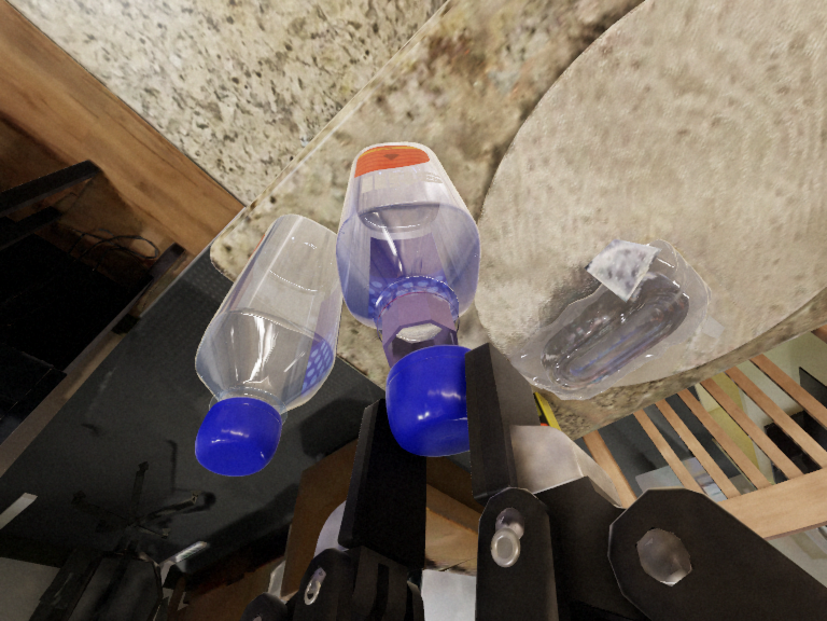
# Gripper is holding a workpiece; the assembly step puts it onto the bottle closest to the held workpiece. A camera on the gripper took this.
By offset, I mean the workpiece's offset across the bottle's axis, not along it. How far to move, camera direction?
1.0 mm away from the camera.
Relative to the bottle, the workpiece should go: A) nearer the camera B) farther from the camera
B
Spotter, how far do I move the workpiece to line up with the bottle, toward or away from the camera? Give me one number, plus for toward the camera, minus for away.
-1.0 mm
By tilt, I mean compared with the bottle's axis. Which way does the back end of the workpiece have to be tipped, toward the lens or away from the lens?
Toward the lens
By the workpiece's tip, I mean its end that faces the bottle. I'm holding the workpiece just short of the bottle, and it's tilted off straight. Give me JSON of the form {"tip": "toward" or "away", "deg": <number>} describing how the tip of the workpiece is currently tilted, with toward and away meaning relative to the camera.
{"tip": "toward", "deg": 11}
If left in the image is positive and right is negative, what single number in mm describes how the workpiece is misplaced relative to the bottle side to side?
-3.3 mm
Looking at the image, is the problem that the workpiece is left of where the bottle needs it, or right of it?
It's right of it.
